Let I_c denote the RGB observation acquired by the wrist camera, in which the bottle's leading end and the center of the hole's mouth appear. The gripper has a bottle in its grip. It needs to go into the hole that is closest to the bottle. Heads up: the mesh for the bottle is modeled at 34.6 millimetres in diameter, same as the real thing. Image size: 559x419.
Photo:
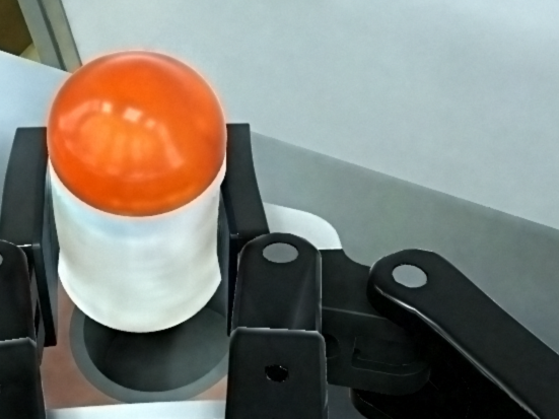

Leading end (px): [142, 257]
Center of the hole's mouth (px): [160, 320]
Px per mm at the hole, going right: 4.5
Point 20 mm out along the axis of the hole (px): [145, 272]
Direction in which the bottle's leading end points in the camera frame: [-0.11, 0.48, 0.87]
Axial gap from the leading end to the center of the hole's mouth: 23.2 mm
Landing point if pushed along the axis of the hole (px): [160, 313]
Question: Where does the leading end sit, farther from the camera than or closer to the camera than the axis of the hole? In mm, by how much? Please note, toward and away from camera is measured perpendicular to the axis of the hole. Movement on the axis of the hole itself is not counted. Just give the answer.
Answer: Farther, 1.9 mm
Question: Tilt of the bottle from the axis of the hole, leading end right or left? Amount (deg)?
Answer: Left, 6.3°
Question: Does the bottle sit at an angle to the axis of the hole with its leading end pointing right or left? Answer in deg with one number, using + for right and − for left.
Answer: -6.3
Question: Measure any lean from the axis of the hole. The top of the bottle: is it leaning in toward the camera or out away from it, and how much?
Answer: In toward the camera, 11.1 degrees
